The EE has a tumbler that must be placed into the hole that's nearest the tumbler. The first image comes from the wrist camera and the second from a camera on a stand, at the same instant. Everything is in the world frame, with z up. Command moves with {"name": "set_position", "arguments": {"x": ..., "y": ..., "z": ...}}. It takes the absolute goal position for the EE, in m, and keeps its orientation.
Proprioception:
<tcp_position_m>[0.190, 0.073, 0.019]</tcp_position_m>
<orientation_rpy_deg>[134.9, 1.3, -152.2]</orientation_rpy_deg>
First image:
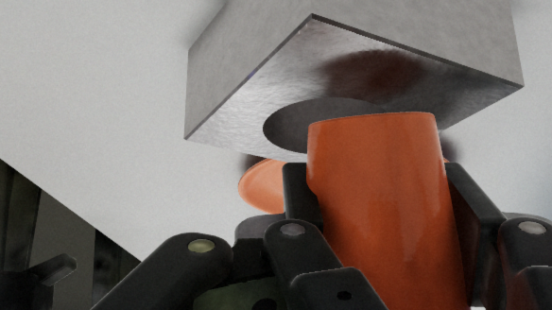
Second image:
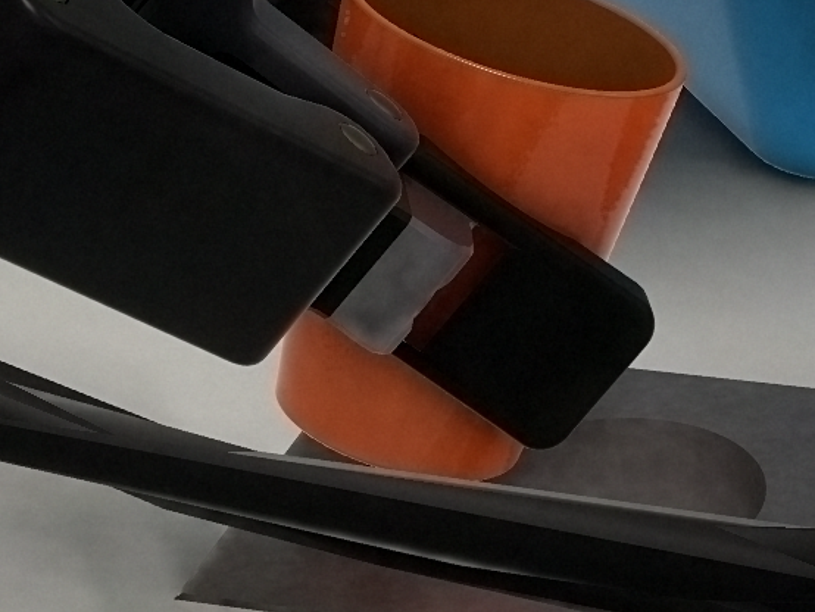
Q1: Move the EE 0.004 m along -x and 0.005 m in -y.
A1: {"name": "set_position", "arguments": {"x": 0.186, "y": 0.068, "z": 0.019}}
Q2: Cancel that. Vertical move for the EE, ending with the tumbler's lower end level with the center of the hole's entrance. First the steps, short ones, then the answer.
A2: Now at [0.190, 0.073, 0.019]
Move by [0.000, 0.000, -0.009]
x: 0.190 + 0.000 = 0.190
y: 0.073 + 0.000 = 0.073
z: 0.019 - 0.009 = 0.010
So: {"name": "set_position", "arguments": {"x": 0.190, "y": 0.073, "z": 0.010}}
